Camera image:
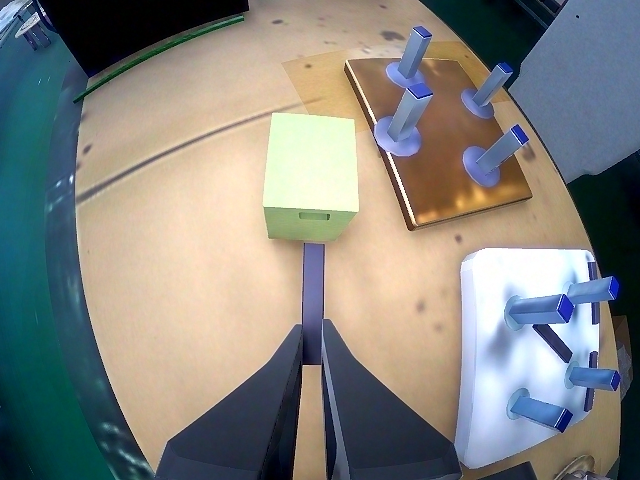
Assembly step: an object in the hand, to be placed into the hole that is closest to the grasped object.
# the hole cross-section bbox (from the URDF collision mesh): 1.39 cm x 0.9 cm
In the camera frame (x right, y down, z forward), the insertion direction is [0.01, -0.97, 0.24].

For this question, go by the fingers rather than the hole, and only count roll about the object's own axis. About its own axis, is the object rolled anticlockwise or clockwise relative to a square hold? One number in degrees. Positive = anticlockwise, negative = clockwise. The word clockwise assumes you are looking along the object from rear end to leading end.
-6.8

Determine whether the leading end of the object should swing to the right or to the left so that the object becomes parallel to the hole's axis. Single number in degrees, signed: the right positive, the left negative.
-0.6

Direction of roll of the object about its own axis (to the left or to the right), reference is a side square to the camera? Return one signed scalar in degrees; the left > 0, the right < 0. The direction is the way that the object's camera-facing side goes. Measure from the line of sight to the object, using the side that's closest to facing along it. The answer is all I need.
-6.0

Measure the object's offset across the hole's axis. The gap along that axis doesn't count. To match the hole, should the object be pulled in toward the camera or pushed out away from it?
Pulled in

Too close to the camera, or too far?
Too far.

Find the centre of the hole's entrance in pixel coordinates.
(314, 216)

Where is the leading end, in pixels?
(314, 243)

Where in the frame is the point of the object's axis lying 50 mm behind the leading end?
(311, 359)

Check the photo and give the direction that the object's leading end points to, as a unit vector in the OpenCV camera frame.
[0.02, -0.97, 0.25]

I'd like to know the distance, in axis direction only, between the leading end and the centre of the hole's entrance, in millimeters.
10.4 mm

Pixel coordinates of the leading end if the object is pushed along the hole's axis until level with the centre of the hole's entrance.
(314, 220)
